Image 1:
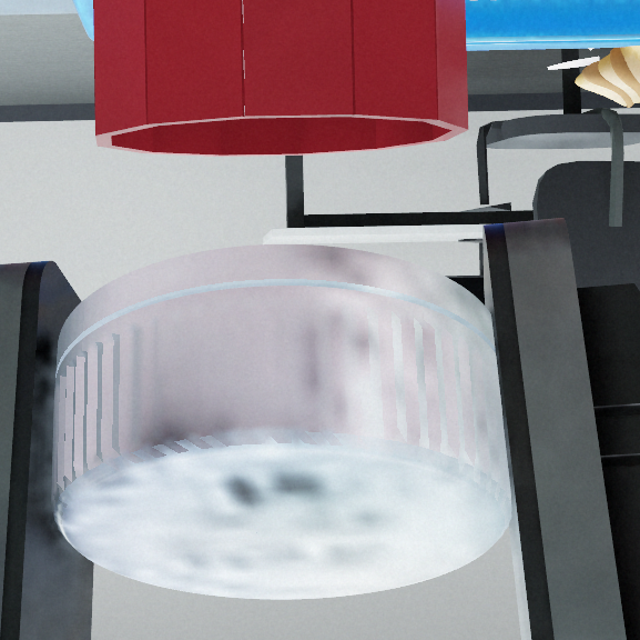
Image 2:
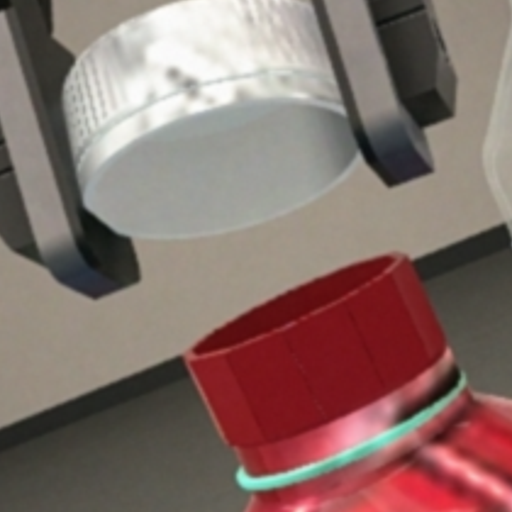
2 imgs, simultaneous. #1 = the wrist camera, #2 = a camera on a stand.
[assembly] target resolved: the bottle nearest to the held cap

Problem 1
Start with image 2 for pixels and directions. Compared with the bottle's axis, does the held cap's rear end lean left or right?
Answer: Right
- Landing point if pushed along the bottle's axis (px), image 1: (271, 138)
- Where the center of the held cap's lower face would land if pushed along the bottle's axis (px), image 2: (290, 305)
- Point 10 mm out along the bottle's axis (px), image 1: (279, 246)
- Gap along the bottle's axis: 20.2 mm
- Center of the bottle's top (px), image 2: (293, 304)
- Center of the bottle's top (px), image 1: (276, 138)

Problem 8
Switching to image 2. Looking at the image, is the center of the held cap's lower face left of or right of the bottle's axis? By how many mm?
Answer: Left, 0.4 mm
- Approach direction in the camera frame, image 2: [0.42, 0.89, 0.19]
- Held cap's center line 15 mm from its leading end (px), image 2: (202, 76)

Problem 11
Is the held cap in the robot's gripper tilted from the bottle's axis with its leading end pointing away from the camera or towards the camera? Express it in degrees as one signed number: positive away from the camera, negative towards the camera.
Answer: -28

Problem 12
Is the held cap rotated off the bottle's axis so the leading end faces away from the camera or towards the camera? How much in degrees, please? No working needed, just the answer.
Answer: Towards, 28 deg
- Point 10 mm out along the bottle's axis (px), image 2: (262, 239)
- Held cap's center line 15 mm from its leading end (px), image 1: (279, 514)
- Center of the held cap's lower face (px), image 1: (275, 357)

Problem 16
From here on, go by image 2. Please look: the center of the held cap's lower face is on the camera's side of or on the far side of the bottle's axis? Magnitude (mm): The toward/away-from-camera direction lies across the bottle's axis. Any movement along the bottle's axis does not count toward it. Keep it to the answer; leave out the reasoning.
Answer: Far side, 0.4 mm
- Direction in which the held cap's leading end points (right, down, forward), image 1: [0.03, -0.85, 0.52]
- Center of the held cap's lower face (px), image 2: (228, 172)
